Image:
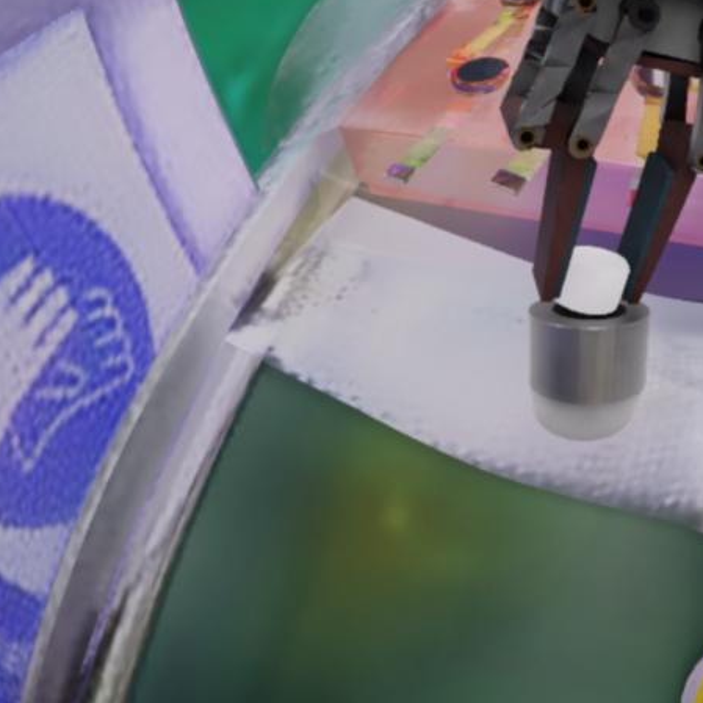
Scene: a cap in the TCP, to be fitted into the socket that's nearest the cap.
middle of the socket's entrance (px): [589, 308]
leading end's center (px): [584, 298]
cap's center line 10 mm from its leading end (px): [589, 276]
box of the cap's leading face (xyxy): [551, 283, 617, 314]
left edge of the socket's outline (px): [551, 308]
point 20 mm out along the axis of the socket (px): [590, 261]
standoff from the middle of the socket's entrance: 3.8 mm
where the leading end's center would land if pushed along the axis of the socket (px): [584, 307]
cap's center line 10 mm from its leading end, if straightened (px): [585, 274]
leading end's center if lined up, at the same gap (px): [589, 299]

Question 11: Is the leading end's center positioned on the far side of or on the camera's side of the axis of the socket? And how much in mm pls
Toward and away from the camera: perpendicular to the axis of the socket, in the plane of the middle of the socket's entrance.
Can't tell exactly from this view: somewhere between 4.0 mm to the camera's side and 6.0 mm to the far side. I'd look again from closer, or from another side.

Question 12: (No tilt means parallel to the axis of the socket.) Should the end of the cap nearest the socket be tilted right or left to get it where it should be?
right

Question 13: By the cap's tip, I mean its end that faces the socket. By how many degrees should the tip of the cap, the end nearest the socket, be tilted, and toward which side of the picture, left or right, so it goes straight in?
11° to the right

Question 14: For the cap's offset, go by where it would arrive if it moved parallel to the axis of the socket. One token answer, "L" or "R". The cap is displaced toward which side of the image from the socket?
L

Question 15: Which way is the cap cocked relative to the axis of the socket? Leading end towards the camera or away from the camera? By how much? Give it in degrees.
10 deg away

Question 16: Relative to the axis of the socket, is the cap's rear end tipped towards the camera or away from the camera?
towards
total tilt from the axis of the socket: 15 deg
